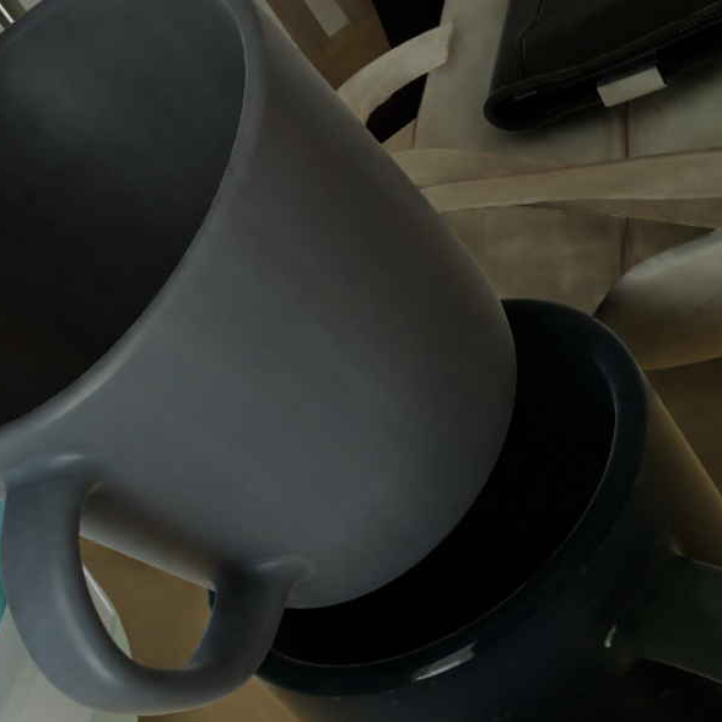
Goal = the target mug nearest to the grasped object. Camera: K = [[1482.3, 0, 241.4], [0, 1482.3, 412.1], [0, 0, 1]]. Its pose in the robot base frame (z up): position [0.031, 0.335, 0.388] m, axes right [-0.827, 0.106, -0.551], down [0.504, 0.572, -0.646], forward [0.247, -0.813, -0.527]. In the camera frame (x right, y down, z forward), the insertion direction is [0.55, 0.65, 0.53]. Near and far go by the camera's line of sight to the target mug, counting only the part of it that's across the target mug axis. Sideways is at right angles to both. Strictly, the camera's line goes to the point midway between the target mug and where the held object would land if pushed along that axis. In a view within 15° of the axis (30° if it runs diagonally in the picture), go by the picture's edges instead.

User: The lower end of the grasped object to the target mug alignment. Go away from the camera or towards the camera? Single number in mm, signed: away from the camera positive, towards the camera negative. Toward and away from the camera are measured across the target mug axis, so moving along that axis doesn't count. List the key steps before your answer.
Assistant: Lower end at (343, 423), target mug at (406, 475)
Gap along the axis ≈ 14.9 mm
Pushed straight in, it lands at (382, 472)
Its miss has a component of 17.0 px away from the camera
Scale that way ≈ 3.15 px/mm
Offset = 17.0 / 3.15 = 5.4 mm
=> -5.4
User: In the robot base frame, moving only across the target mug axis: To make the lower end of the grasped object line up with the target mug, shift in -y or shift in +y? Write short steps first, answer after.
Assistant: Move right ≈ 3.2 mm, along [-0.97, -0.23, 0.00]
Move away from the camera ≈ -5.4 mm, along [0.23, -0.97, 0.00]
y: 3.2 × -0.23 + -5.4 × -0.97 = 4.5 mm
=> +y
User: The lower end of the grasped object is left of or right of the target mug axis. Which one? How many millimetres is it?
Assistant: Left, 3.2 mm
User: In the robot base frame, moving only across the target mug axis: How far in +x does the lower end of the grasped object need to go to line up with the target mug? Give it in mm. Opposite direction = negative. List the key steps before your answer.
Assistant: Move right ≈ 3.2 mm, along [-0.97, -0.23, 0.00]
Move away from the camera ≈ -5.4 mm, along [0.23, -0.97, 0.00]
x: 3.2 × -0.97 + -5.4 × 0.23 = -4.3 mm
=> -4.3
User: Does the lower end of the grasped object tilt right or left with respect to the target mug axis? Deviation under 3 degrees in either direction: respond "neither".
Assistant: Right
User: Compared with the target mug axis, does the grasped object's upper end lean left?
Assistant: Yes
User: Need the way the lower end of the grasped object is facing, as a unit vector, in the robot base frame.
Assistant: [-0.13, -0.23, -0.96]
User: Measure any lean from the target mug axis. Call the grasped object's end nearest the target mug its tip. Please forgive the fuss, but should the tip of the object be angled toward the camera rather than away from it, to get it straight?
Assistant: Yes
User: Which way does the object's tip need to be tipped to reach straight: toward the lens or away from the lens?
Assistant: Toward the lens, by 12°.
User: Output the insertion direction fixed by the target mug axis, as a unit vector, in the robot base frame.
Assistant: [0.00, 0.00, -1.00]
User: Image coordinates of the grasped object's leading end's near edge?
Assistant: (446, 541)
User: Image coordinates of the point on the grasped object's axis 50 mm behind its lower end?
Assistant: (172, 297)
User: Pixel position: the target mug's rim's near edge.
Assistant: (505, 598)
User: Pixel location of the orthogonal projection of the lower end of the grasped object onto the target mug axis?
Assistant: (366, 425)
